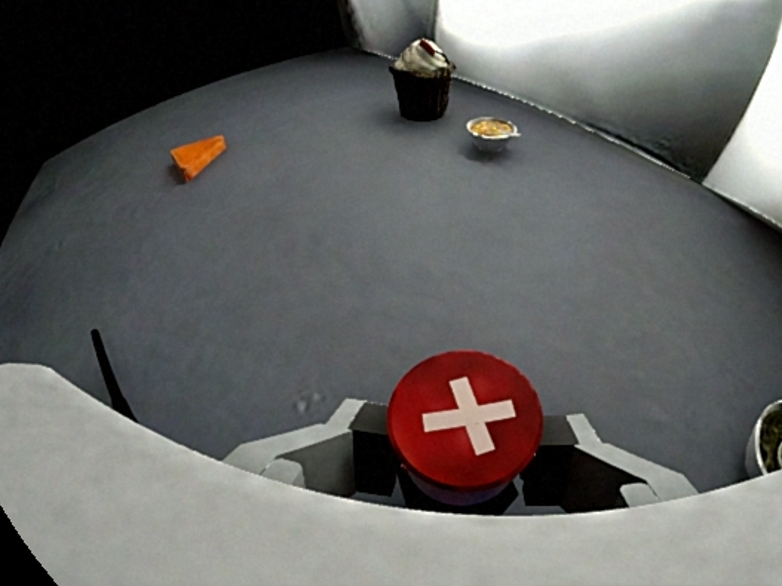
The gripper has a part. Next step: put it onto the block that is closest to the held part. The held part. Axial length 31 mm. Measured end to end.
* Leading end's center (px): (461,451)
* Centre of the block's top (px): (457,484)
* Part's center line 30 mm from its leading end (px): (465,416)
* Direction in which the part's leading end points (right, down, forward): [-0.03, 0.73, 0.68]

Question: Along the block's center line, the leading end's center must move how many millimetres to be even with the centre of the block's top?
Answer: Hard to tell from nearly end-on: roughly 0 to 10 mm. A side view would settle it.
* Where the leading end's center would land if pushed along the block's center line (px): (461,453)
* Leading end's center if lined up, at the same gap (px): (457,483)

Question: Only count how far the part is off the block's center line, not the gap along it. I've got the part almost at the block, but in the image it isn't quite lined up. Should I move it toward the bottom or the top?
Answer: bottom

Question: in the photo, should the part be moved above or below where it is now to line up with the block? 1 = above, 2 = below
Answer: 2

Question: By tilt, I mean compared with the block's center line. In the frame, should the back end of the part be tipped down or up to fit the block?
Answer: up

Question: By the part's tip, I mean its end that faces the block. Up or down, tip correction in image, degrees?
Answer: Down 2°

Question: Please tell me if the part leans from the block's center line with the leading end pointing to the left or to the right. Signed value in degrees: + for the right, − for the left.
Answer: 0
